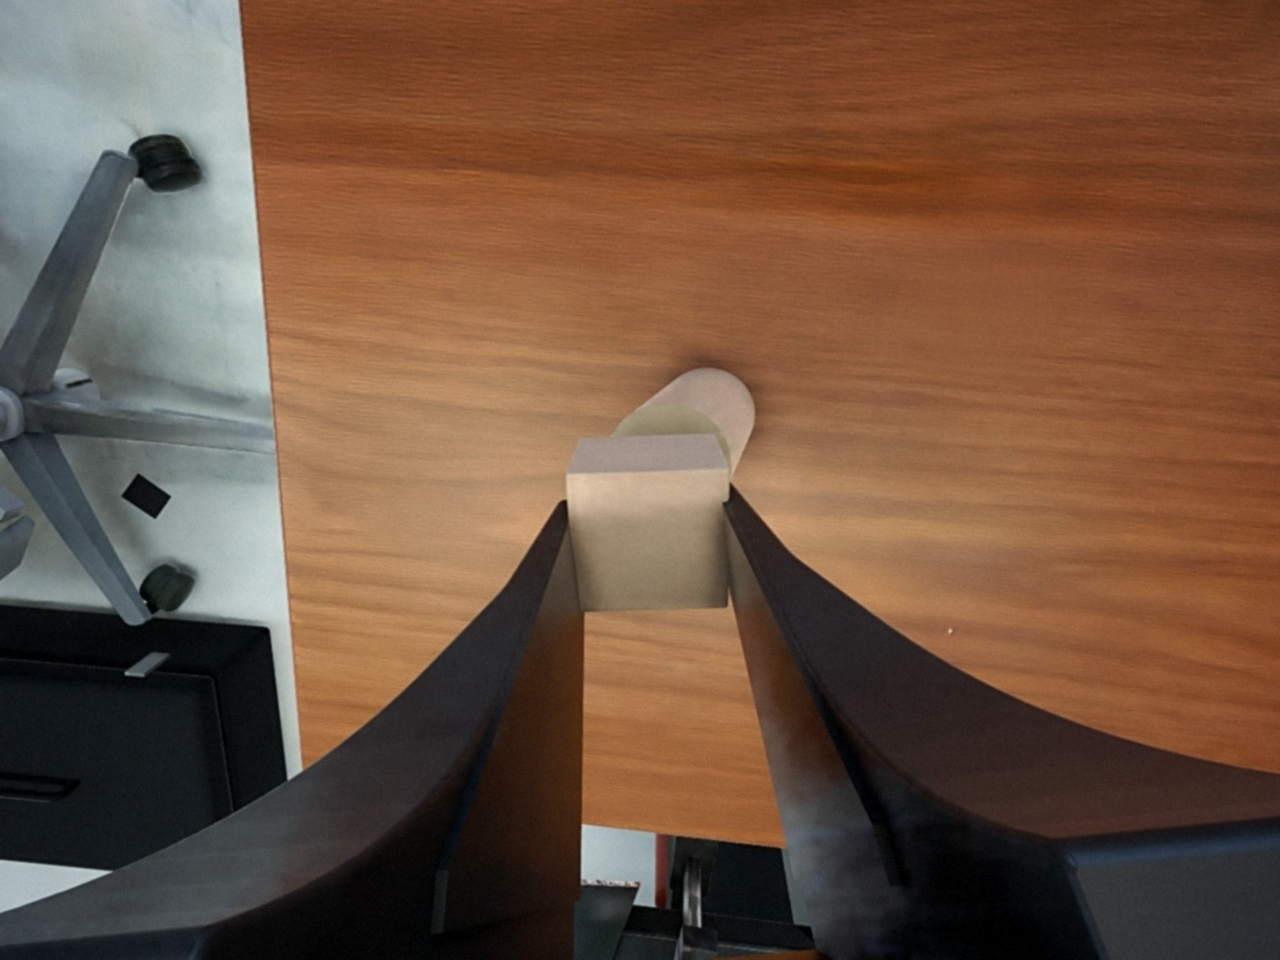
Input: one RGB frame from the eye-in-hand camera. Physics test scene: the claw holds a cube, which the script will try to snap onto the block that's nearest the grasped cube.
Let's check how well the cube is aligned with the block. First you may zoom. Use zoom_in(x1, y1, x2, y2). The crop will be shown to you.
zoom_in(450, 300, 770, 620)
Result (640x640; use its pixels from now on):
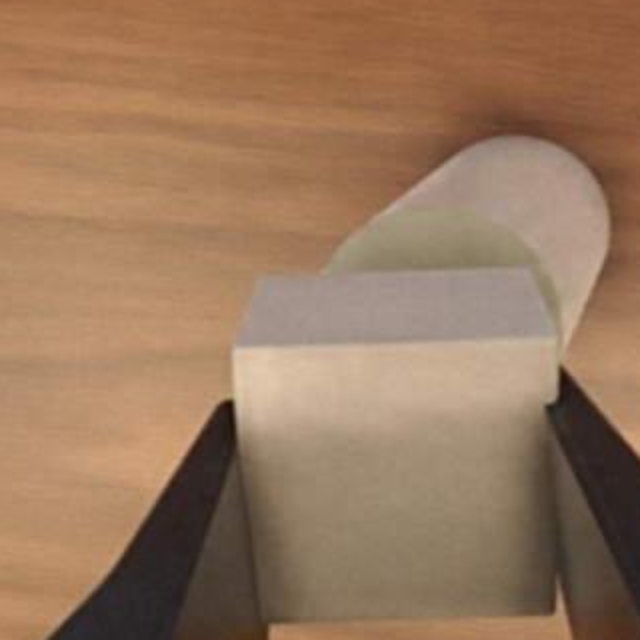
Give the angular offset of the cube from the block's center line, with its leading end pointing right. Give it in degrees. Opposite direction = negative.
-4
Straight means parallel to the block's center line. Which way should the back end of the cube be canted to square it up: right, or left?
It should be canted left.
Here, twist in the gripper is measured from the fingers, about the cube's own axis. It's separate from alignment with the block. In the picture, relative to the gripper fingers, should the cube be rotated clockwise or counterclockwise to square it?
It should be rotated counterclockwise.
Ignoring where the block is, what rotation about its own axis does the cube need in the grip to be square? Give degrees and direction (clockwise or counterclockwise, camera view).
5° counterclockwise
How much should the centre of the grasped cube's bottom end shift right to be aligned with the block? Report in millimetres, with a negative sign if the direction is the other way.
+3.6
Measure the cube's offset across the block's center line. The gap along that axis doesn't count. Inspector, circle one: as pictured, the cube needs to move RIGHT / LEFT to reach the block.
Right
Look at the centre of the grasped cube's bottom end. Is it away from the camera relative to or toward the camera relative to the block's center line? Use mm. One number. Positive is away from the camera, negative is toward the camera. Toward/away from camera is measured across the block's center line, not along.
+3.2
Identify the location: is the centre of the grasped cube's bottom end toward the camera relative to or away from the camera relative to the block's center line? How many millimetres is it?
Away, 3.2 mm
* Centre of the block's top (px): (435, 332)
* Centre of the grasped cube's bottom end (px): (396, 392)
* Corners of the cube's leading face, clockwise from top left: (256, 273), (530, 265), (529, 505), (270, 512)
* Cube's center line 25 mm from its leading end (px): (399, 476)
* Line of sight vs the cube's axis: 19°
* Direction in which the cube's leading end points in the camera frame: [0.00, -0.30, 0.95]
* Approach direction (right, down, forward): [0.07, -0.30, 0.95]
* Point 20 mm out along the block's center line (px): (430, 383)
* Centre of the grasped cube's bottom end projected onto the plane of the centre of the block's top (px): (403, 352)
